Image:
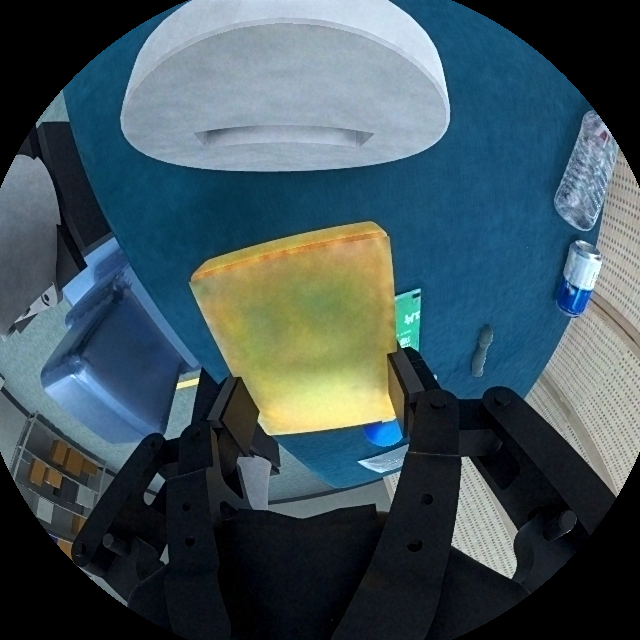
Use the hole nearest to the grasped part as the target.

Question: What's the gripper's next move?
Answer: Tilt the grasped part's rear end 14° to the left and 10° toward the viewer, pivoting on its leading end. Roll it 11° clockwise, as seen from its rear end. Shift the grasped part 0.9 mm to the right and 15.4 mm away from the viewer. Then push it straight in.

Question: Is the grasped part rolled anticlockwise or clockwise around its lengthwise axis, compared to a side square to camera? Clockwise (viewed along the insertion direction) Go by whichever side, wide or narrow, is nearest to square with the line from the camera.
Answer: Anticlockwise
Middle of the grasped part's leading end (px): (280, 241)
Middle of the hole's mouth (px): (284, 134)
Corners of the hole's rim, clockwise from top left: (193, 133), (375, 133), (359, 147), (205, 148)
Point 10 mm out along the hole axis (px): (283, 155)
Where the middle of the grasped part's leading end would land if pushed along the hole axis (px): (282, 117)
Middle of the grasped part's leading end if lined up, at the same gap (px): (283, 240)
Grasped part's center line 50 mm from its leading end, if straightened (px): (287, 373)
